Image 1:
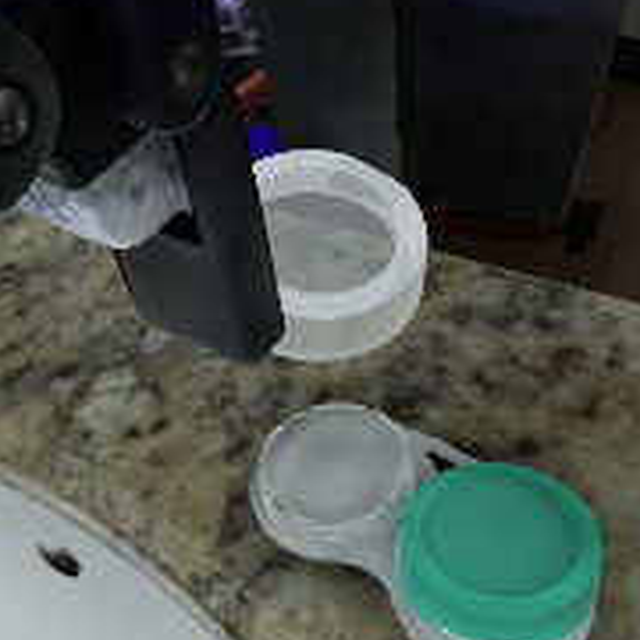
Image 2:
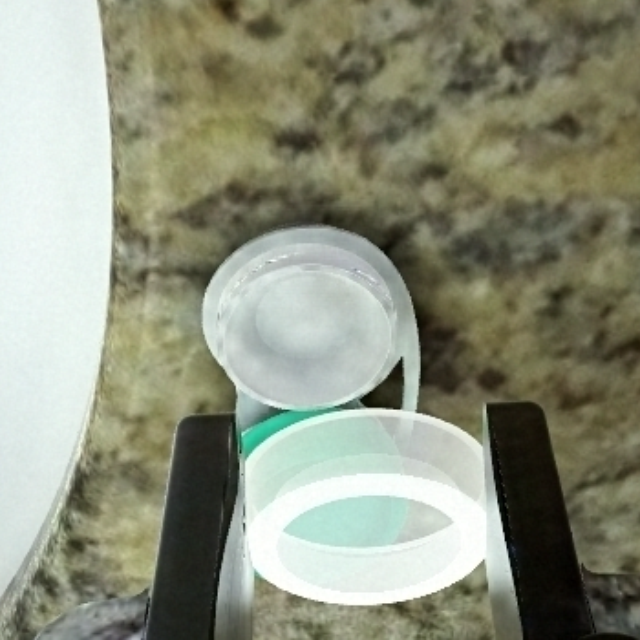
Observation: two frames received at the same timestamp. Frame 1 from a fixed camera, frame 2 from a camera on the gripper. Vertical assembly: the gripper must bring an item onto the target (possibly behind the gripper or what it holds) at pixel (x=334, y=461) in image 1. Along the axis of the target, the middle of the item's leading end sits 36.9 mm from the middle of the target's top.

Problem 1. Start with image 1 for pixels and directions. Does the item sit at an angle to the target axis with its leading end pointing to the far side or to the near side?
far side
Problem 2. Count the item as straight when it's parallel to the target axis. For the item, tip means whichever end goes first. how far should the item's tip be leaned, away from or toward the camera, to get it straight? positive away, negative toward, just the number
-12°
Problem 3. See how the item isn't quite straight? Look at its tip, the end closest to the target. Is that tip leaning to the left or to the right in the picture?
Left
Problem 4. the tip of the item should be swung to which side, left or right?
right
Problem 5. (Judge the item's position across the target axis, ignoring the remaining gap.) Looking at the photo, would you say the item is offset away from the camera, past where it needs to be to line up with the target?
Yes
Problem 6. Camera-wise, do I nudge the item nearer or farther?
nearer
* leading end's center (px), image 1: (313, 269)
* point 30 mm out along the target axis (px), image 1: (319, 337)
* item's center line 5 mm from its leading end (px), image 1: (316, 246)
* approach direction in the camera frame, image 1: [0.10, 0.62, 0.77]
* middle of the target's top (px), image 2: (308, 341)
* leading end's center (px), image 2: (366, 484)
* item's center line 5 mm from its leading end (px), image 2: (368, 518)
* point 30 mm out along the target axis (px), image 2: (320, 476)
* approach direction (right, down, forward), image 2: [-0.11, -0.57, 0.82]
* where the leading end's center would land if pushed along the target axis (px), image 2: (344, 315)
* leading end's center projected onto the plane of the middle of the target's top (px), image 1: (333, 429)
